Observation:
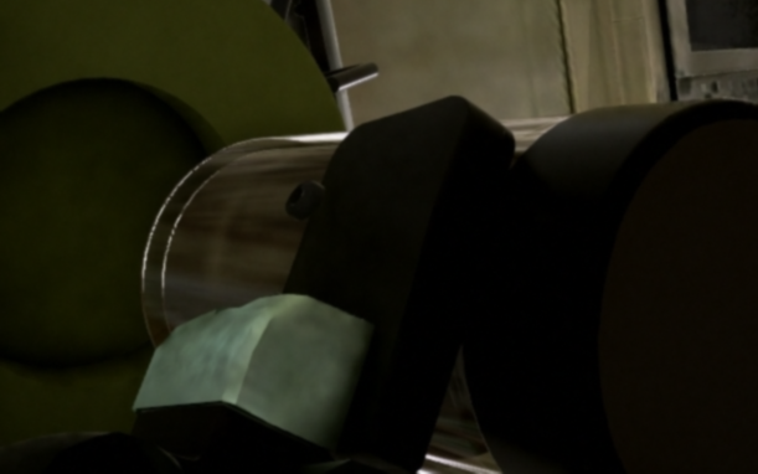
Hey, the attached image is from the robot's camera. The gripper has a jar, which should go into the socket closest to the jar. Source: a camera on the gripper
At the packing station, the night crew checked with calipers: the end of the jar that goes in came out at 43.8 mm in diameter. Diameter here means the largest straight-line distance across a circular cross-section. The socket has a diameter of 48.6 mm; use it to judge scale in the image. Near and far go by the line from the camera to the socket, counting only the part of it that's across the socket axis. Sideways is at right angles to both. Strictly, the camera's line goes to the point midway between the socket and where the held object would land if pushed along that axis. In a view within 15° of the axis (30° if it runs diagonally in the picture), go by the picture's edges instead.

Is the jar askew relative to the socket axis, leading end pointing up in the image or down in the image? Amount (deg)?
9 degrees down
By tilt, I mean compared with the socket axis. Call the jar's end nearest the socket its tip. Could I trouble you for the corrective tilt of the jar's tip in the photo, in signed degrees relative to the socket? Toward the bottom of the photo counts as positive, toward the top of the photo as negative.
-9°
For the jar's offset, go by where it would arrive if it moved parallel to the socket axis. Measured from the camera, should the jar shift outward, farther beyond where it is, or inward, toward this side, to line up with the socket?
Inward
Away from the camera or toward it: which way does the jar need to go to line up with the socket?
toward
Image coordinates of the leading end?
[266, 276]
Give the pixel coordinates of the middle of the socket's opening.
[103, 234]
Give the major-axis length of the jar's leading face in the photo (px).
274
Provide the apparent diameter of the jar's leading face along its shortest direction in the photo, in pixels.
239
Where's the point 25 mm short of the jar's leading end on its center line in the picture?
[356, 285]
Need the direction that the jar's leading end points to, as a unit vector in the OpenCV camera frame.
[-0.65, 0.01, 0.76]
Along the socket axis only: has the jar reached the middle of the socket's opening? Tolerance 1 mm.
no
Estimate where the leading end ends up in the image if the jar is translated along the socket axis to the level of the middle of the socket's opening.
[231, 260]
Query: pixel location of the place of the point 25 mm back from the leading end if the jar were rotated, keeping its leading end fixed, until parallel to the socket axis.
[346, 311]
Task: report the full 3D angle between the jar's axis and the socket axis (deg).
9
